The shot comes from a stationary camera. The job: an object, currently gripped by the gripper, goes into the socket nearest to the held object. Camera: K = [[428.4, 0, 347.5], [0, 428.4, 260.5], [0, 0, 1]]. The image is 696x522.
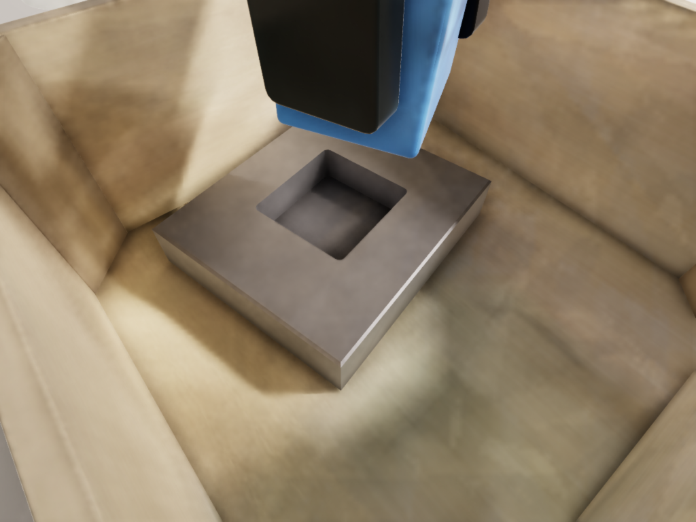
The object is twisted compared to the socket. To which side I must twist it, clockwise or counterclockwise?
Clockwise

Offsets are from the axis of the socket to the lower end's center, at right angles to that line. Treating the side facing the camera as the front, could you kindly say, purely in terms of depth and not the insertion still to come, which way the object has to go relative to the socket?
Toward the back

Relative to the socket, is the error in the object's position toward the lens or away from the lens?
Toward the lens

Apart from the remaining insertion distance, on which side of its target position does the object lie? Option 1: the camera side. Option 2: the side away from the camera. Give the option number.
1

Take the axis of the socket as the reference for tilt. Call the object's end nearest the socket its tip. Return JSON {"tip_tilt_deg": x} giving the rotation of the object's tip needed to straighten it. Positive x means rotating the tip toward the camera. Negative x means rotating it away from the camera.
{"tip_tilt_deg": 3}

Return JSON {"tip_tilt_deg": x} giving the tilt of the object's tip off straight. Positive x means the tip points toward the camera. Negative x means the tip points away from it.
{"tip_tilt_deg": -3}

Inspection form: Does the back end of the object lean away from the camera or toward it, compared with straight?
The back end leans 3° toward the camera.

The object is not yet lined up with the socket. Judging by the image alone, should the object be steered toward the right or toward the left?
Toward the left
